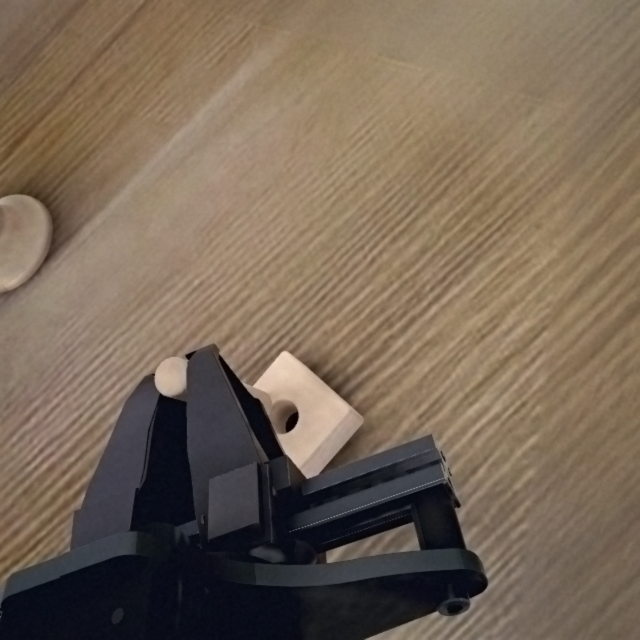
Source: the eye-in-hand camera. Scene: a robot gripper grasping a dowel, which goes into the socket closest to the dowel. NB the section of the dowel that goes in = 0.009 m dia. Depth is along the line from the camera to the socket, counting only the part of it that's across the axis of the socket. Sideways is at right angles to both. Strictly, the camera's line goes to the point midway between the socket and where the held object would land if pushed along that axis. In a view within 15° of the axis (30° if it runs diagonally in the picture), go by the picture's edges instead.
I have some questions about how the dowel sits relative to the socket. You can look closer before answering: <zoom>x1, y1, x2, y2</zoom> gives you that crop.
<zoom>190, 340, 310, 460</zoom>
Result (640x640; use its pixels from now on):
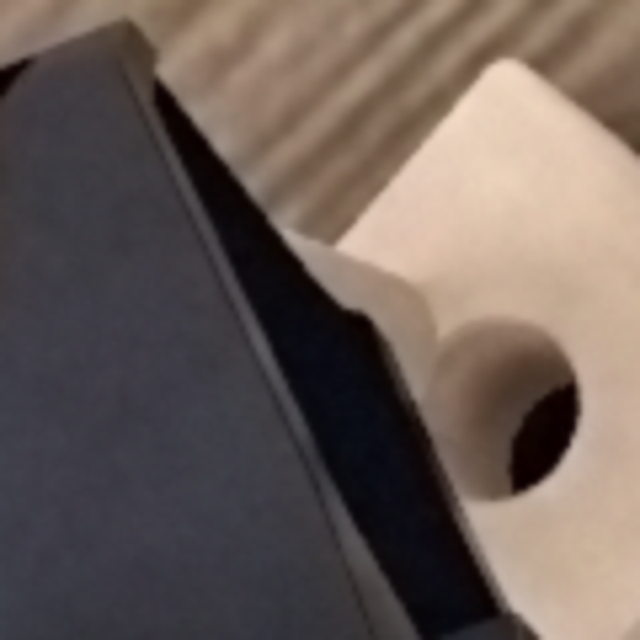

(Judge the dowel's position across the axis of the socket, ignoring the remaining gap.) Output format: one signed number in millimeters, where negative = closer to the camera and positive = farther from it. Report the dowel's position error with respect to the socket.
6.1

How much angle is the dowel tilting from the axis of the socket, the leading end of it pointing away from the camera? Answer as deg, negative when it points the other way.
3
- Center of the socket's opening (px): (490, 408)
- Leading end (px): (362, 351)
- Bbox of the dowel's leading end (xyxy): [286, 268, 439, 434]
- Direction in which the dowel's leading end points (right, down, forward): [0.31, 0.25, 0.92]
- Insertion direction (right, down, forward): [0.32, 0.33, 0.89]
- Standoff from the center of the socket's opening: 4.6 mm
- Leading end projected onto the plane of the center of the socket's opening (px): (396, 369)
